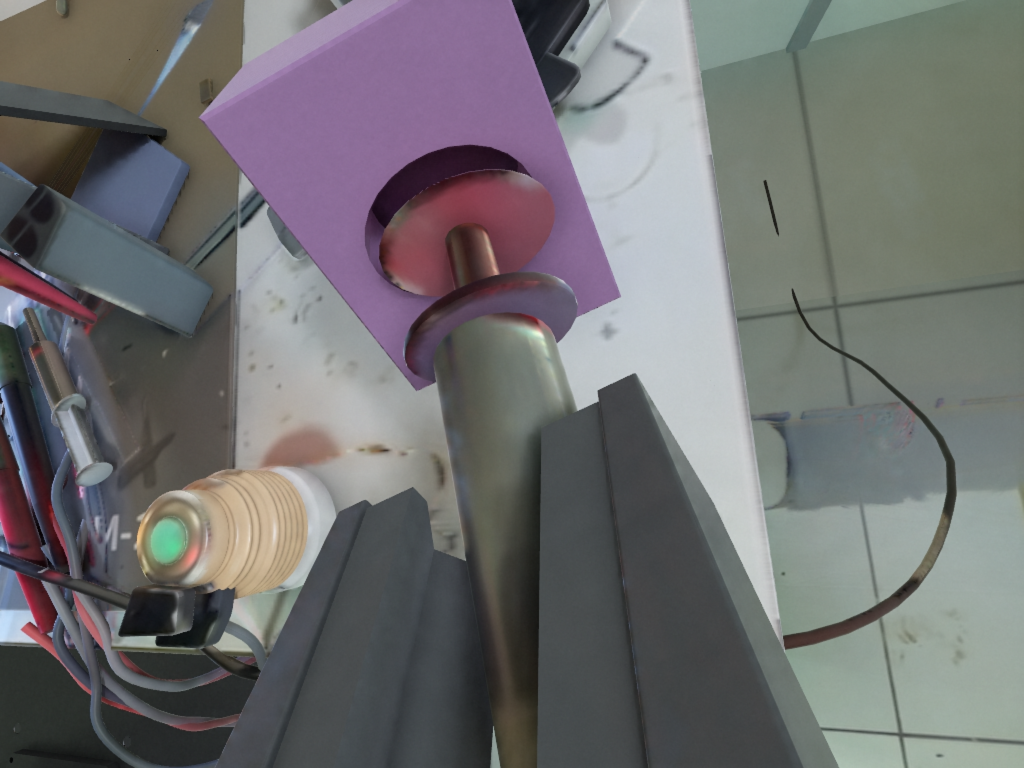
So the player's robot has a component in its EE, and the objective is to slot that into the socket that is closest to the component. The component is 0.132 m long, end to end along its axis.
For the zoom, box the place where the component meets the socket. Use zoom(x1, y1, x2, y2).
zoom(290, 90, 810, 610)
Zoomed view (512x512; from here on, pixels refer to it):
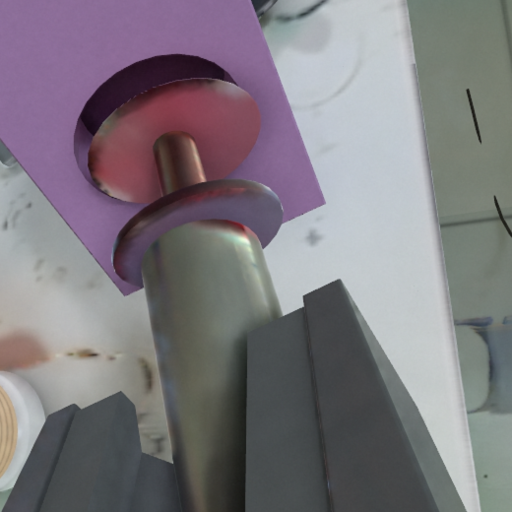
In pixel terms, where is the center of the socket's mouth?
(159, 134)
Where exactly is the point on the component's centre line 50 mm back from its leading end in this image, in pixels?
(230, 380)
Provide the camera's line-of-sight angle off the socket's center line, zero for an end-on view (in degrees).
25.1°
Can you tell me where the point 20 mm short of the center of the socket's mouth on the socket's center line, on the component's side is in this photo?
(170, 186)
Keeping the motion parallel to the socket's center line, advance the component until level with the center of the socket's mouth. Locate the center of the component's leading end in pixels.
(170, 131)
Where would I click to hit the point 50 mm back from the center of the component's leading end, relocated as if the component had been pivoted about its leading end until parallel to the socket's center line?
(214, 321)
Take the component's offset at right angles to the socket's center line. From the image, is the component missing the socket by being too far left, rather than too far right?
No
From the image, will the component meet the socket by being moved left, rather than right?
Yes
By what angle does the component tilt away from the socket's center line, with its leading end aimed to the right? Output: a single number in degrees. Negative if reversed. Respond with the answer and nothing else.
-0.7
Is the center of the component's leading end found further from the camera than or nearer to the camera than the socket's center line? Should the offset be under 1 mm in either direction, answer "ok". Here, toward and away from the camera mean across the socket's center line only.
ok
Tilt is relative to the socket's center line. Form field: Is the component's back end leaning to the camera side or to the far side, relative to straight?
The back end leans 16.3° to the far side.
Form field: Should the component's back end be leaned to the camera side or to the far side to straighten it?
The back end should be leaned 16.3° to the camera side.
